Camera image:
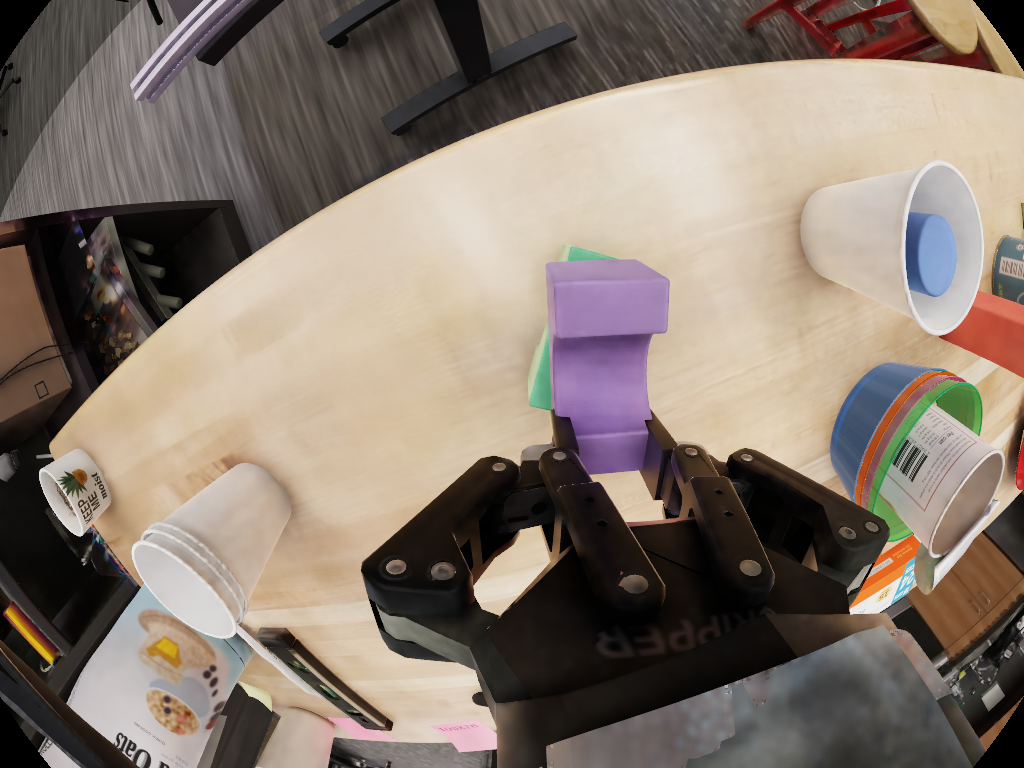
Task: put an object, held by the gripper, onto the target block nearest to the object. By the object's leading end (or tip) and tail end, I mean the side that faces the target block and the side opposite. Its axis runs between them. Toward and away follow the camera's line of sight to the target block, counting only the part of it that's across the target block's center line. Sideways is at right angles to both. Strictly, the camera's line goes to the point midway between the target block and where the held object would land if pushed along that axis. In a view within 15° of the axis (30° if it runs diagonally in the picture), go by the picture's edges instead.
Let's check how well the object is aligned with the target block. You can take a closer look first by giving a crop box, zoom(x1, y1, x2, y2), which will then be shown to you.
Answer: zoom(410, 150, 750, 490)
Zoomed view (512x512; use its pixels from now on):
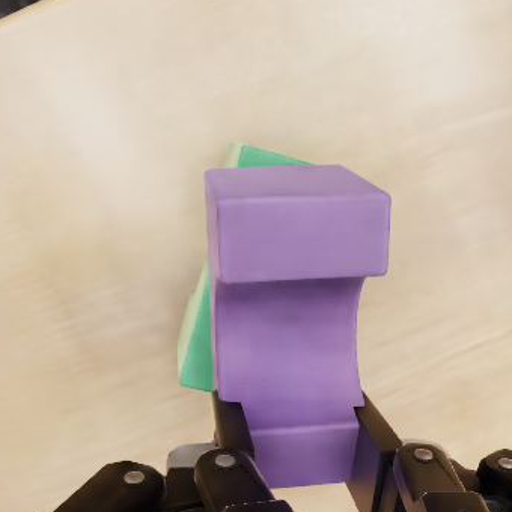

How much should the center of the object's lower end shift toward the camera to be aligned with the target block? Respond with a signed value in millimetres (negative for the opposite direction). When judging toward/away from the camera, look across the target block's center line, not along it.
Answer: 2

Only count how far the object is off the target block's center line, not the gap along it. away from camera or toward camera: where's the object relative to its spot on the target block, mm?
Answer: away from camera, 2 mm

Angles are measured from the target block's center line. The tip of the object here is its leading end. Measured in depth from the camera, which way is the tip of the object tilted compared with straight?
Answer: Toward the camera

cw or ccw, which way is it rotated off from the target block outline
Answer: ccw

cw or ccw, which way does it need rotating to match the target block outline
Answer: cw

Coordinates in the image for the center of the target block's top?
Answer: (270, 285)

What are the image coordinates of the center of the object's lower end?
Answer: (275, 297)

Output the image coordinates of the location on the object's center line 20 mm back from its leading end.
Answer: (289, 325)

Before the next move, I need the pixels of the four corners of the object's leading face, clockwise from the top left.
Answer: (203, 168), (342, 163), (332, 406), (213, 415)

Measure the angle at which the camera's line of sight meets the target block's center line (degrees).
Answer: 17

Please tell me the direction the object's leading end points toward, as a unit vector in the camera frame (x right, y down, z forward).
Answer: [0.01, -0.44, 0.90]

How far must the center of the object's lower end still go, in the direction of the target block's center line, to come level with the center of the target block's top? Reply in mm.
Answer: 5 mm

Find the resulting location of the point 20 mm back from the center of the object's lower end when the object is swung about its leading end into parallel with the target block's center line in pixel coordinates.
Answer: (288, 319)

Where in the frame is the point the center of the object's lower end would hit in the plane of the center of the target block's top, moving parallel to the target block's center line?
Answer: (272, 292)

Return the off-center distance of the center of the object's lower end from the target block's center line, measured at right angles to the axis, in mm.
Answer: 2
